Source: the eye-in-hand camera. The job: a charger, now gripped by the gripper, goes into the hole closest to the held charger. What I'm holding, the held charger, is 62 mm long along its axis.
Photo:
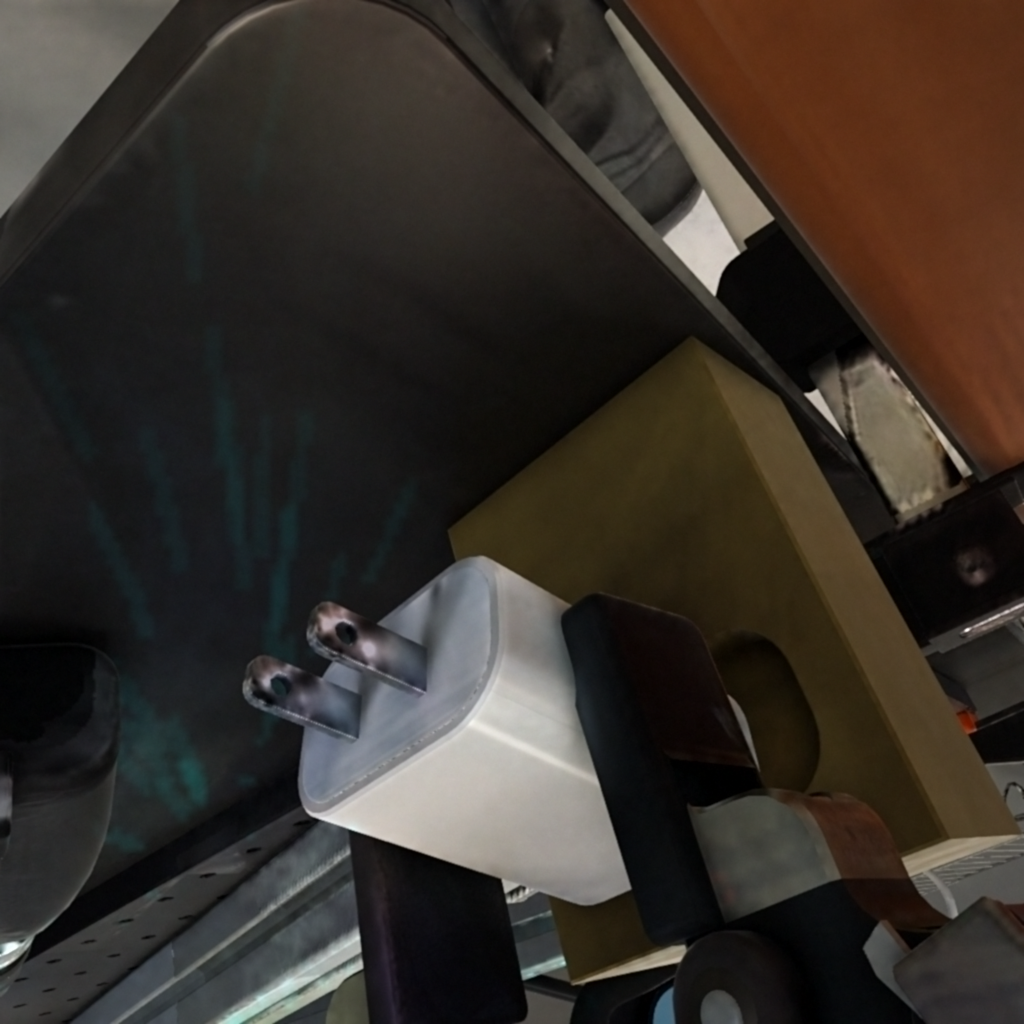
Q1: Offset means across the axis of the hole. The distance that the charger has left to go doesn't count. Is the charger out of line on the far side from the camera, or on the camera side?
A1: On the camera side, 0.8 mm.
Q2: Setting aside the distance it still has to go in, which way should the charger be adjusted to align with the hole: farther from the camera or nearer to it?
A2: Farther
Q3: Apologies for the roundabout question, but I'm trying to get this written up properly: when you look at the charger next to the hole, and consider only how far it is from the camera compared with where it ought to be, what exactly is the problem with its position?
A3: It's too close to the camera
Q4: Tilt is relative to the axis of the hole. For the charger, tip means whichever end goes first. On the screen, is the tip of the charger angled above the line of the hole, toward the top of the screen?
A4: No
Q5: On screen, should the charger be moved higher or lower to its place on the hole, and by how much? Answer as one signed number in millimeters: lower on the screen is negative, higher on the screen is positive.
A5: +7.7 mm
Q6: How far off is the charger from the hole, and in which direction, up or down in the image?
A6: 7.7 mm down
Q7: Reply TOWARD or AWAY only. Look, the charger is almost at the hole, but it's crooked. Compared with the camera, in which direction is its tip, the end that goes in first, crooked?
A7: TOWARD
